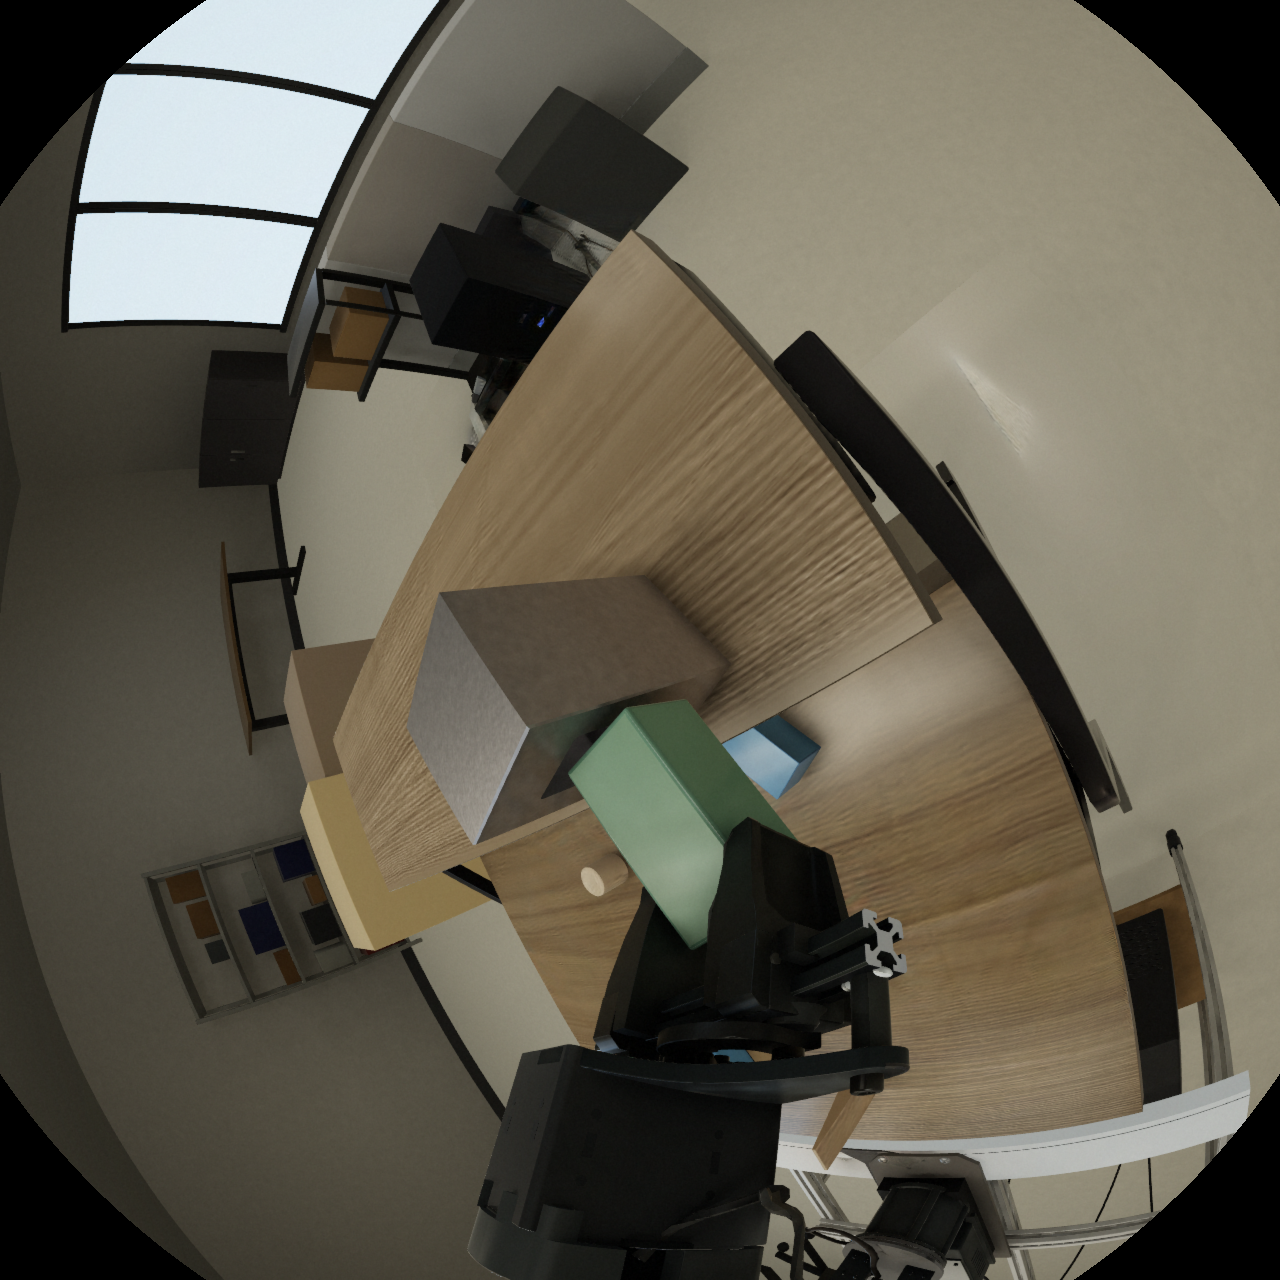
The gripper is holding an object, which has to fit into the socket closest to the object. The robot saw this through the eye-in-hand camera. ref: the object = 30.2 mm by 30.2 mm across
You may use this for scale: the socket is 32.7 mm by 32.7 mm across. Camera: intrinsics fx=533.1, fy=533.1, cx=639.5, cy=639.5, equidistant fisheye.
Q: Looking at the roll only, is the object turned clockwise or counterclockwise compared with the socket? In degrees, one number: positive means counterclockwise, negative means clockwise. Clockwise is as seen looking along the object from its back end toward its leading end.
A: -11

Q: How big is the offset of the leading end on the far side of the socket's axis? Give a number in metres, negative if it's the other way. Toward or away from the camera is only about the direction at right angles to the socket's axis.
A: -0.010

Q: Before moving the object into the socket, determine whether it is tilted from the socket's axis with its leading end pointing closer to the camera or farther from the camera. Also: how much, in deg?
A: 1° closer

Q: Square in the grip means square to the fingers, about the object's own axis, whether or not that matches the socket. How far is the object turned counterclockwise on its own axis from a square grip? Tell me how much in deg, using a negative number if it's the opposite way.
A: -10

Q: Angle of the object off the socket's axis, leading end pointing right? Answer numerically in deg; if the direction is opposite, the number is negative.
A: 3

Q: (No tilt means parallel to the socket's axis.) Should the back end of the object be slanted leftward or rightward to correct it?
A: It should be slanted rightward.

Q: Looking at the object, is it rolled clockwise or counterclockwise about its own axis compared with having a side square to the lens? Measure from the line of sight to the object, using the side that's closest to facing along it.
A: Counterclockwise

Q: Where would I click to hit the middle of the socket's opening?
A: (597, 755)

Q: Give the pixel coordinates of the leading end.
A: (626, 734)

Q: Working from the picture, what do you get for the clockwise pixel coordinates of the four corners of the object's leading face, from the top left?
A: (624, 705), (685, 697), (628, 757), (564, 773)

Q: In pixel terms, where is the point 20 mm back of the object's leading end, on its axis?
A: (666, 789)

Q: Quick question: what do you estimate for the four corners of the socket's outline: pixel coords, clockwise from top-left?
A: (576, 736), (655, 709), (613, 769), (539, 800)

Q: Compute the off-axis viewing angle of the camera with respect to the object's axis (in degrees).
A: 72

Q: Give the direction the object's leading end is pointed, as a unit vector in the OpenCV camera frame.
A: [-0.56, -0.71, 0.42]
